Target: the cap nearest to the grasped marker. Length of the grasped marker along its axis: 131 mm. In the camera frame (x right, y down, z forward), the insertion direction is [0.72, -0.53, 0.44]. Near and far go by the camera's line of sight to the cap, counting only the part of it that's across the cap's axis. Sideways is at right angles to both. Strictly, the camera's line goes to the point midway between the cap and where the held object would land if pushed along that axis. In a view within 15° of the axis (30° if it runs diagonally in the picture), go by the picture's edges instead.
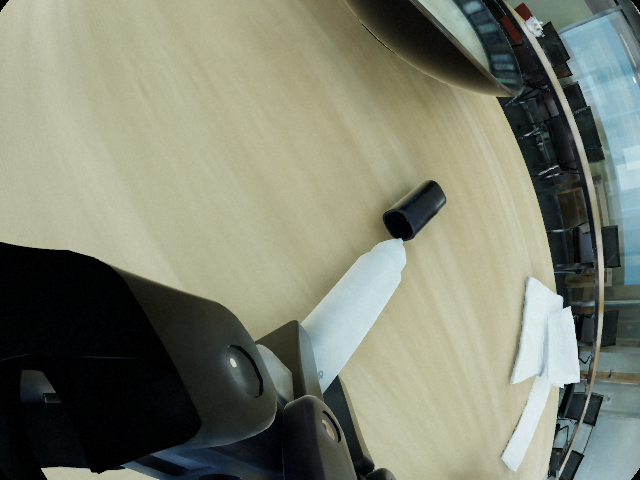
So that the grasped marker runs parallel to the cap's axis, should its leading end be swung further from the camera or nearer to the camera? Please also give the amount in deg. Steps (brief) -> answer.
If it were straight, the grasped marker would be seen about 51° from end-on
It's seen about 37° from end-on
Its back end leans 51 - 37 = 14° nearer to the camera, so its leading end points further from the camera
So: nearer, 14°

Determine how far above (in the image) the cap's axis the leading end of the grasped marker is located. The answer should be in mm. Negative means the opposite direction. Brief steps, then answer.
Leading end at [400, 240], cap at [398, 225]
Gap along the axis ≈ 3.5 mm
Pushed straight in, it lands at [404, 236]
Its miss has a component of 11.9 px toward the bottom of the picture
Scale that way ≈ 2.04 px/mm
Offset = 11.9 / 2.04 = 5.8 mm
So: -5.8

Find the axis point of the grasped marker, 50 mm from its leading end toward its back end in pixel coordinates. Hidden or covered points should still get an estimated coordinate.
[349, 309]

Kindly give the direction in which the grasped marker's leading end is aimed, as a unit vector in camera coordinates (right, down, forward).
[0.57, -0.49, 0.66]

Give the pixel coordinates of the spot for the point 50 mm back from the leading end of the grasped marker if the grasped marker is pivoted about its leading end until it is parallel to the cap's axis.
[327, 307]
